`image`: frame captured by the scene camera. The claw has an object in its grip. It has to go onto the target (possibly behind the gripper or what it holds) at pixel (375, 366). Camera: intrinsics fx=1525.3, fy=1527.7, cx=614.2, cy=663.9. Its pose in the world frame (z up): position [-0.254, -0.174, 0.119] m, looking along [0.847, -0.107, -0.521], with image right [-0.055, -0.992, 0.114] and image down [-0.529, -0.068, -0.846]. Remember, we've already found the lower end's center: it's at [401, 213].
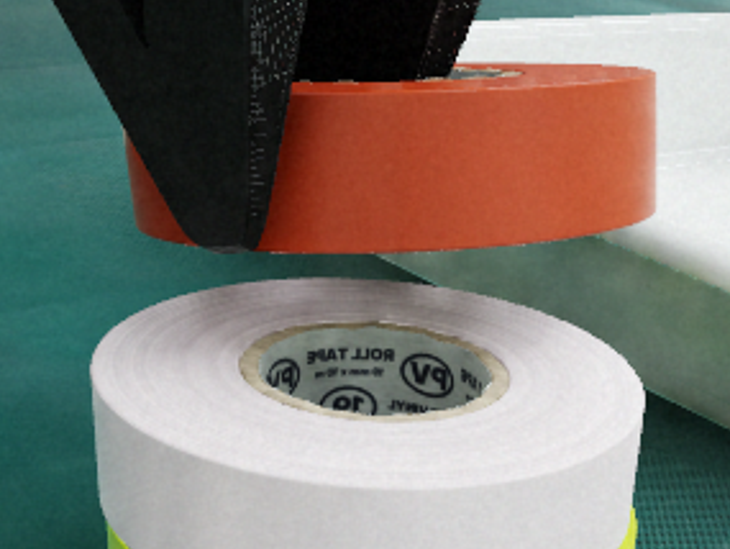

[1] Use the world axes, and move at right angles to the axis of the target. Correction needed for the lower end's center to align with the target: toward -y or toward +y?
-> +y
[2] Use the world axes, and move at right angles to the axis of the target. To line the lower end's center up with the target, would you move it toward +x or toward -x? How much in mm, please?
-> 21.5 mm -x
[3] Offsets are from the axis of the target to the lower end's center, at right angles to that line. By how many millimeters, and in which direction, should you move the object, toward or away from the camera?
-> 21.4 mm toward the camera
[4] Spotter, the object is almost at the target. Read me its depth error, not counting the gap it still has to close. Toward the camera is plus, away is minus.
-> -21.4 mm
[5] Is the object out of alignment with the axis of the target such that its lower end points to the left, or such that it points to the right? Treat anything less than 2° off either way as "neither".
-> Right
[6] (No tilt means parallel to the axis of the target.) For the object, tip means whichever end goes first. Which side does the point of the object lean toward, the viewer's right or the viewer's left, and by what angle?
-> The viewer's right, 6°
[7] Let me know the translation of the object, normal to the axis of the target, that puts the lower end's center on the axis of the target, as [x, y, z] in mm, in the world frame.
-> [-21.5, 1.5, 0.0]
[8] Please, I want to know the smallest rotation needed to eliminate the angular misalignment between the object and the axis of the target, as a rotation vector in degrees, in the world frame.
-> [7, -8, 0]
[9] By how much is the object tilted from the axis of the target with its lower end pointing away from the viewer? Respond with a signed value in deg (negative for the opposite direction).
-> -9
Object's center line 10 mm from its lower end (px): [396, 141]
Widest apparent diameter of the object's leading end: 522 px
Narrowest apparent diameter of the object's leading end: 70 px
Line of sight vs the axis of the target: 69°
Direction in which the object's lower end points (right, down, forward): [0.01, 0.91, 0.40]
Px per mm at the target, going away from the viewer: 2.6
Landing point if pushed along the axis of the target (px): [397, 315]
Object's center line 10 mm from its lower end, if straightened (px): [404, 143]
